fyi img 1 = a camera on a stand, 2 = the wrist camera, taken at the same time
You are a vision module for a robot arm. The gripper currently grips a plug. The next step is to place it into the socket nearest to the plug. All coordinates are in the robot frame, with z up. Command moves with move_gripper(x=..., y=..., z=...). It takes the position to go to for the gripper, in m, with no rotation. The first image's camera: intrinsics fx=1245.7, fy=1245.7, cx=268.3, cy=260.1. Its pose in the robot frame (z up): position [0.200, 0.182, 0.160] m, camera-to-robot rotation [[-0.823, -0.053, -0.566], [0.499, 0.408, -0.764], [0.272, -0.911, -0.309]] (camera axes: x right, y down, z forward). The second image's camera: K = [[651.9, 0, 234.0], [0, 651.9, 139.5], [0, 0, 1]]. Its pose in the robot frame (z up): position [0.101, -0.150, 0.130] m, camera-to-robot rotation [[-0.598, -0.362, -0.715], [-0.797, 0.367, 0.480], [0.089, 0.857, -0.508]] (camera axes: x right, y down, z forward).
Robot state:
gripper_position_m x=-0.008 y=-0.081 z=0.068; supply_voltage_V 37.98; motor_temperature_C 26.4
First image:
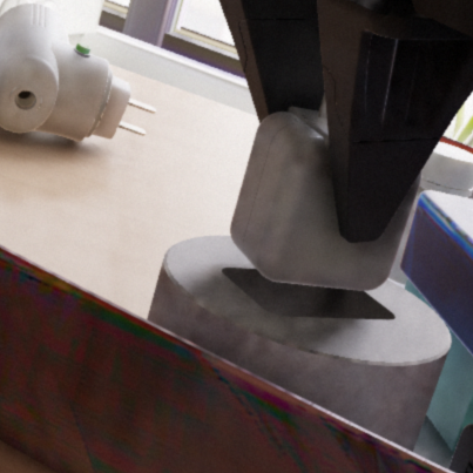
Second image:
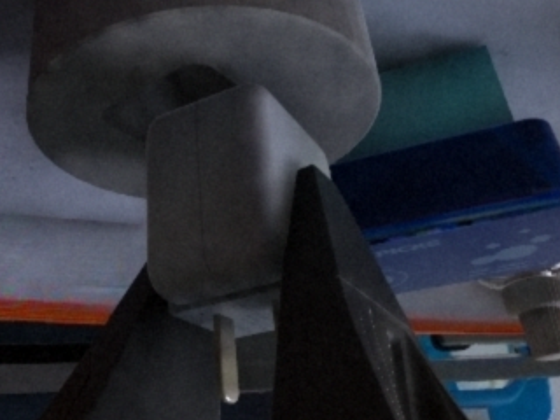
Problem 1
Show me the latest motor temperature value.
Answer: 26.4 C
